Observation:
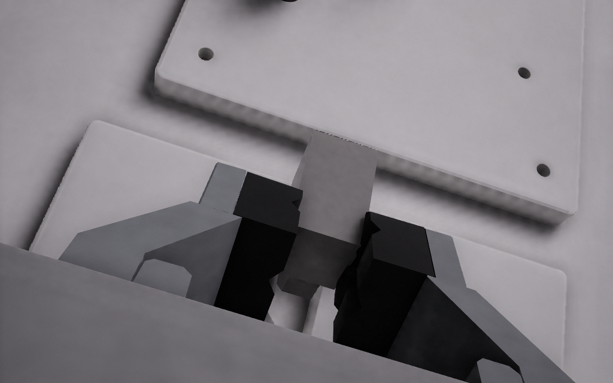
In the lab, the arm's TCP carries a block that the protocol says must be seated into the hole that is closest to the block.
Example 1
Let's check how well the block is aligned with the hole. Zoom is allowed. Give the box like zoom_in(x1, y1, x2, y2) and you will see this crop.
zoom_in(170, 153, 400, 383)
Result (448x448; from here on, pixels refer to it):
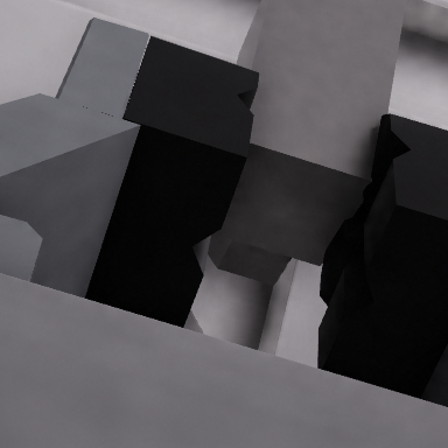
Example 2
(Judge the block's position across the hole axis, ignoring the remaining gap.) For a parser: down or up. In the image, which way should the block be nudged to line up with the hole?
down
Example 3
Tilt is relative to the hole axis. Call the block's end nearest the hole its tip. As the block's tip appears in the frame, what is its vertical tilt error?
Tip tilted down
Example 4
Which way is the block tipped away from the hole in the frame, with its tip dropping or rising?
dropping
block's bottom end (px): [252, 204]
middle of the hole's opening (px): [248, 269]
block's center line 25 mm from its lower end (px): [323, 67]
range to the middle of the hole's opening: 13.9 cm
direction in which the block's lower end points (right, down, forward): [-0.26, 0.56, 0.79]
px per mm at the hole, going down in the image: 8.9
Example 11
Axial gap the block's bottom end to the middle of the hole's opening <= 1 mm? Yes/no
no
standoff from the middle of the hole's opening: 9.9 mm
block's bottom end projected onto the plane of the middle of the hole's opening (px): [232, 234]
